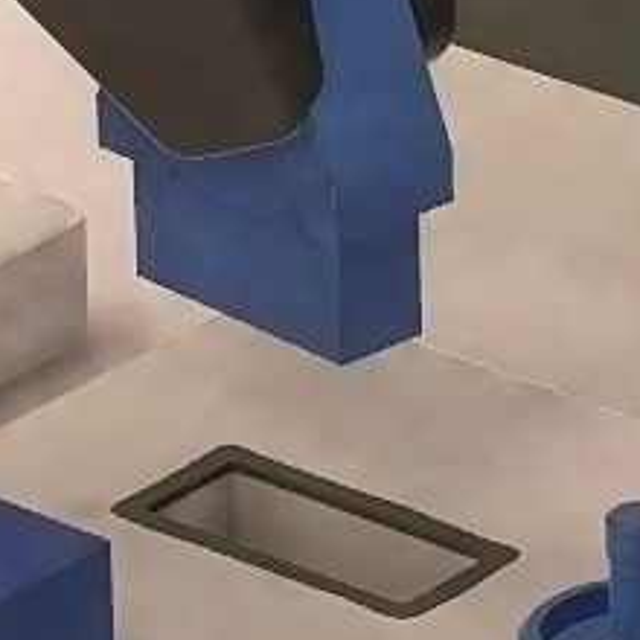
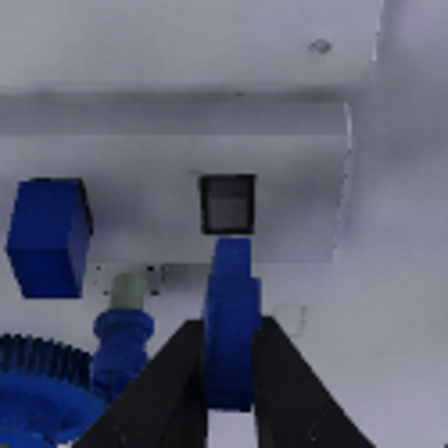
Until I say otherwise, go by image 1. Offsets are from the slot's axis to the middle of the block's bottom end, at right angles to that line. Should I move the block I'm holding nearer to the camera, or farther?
I should move it nearer.
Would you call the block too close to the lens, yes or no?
No
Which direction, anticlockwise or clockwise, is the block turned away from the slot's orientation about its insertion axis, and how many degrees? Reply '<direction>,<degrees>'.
clockwise,8
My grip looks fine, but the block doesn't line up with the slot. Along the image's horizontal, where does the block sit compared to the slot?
To the left of it.
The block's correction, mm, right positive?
2.1 mm
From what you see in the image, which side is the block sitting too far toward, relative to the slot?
The left
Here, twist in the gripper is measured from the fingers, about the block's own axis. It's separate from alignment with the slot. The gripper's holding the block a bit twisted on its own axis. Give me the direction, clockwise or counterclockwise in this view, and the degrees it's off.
Clockwise, 11°
